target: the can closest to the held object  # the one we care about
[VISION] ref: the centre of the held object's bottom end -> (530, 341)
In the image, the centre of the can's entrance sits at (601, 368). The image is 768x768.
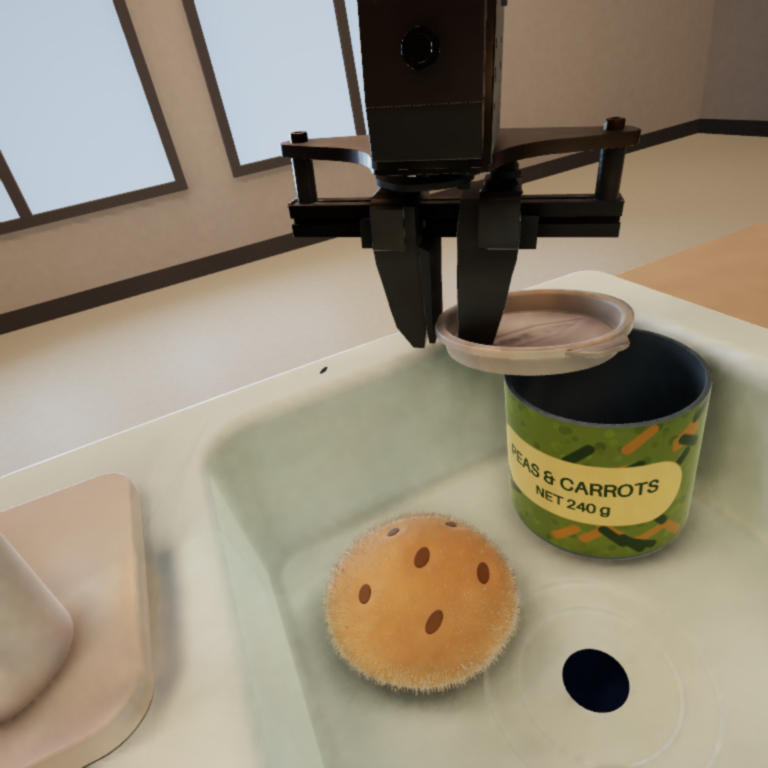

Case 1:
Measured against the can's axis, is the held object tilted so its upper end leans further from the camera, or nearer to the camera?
further

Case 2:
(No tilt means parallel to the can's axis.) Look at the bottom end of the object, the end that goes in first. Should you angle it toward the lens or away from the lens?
away

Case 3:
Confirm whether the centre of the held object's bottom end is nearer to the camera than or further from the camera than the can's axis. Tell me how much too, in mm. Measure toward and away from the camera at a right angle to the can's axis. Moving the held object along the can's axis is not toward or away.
further, 4.8 mm

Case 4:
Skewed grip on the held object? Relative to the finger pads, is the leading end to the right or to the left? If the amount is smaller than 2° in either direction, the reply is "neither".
right

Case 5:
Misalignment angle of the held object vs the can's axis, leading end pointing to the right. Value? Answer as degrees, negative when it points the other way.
1
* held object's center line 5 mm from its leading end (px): (530, 327)
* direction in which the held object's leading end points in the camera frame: [0.13, 0.91, 0.40]
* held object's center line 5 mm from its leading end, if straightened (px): (530, 328)
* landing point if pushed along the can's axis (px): (531, 361)
